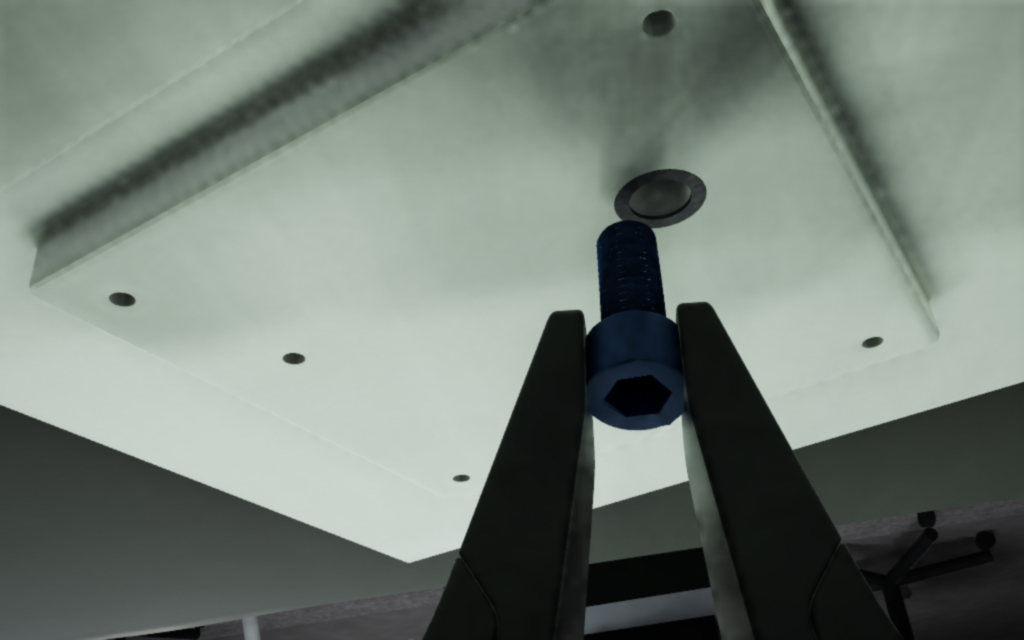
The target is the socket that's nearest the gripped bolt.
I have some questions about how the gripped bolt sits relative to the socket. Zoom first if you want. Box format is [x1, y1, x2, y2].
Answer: [490, 150, 840, 500]
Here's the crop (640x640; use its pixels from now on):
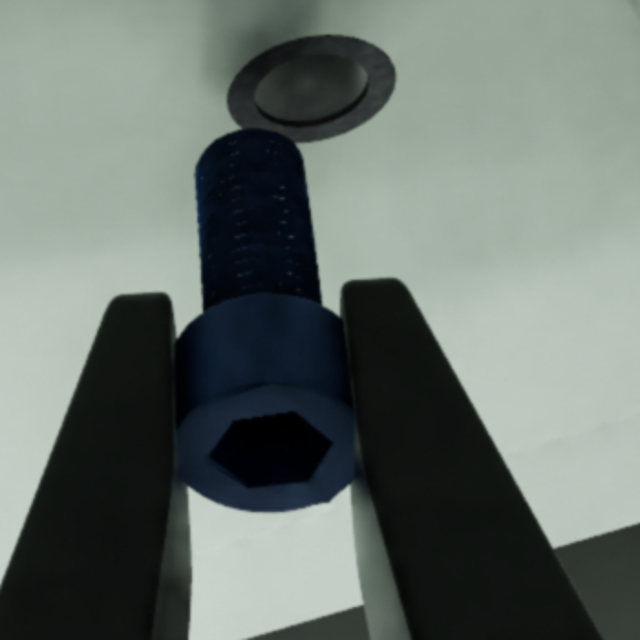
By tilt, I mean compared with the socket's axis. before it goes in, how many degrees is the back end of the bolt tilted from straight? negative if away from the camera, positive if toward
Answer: +15.8°
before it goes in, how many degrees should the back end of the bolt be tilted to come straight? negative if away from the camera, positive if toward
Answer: -15.8°
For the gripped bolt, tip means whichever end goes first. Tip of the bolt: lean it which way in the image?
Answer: Left
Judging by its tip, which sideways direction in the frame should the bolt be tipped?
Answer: Left
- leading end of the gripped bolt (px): (249, 167)
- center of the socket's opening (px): (311, 91)
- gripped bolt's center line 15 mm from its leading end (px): (257, 302)
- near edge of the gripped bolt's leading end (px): (241, 124)
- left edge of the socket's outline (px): (254, 102)
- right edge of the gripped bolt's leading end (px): (304, 159)
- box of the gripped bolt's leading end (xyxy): [194, 124, 305, 209]
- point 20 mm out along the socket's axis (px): (354, 310)
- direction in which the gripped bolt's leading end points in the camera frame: [0.05, -0.68, 0.73]
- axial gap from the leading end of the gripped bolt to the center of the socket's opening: 0.61 cm
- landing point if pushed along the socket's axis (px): (238, 104)
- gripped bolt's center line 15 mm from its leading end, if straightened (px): (277, 336)
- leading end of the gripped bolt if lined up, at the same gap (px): (323, 155)
